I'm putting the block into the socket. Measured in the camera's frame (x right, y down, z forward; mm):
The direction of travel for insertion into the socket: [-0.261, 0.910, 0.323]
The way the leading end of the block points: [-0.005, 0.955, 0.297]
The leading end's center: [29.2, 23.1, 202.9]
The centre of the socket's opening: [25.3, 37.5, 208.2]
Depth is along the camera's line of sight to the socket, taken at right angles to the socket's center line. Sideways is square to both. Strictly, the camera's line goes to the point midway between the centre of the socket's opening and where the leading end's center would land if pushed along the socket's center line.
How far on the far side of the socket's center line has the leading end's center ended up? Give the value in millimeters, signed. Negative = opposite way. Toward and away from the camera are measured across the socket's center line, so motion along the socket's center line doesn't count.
0
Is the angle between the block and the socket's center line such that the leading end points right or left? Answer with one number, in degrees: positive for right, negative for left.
14.9
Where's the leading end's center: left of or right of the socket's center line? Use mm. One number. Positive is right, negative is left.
0
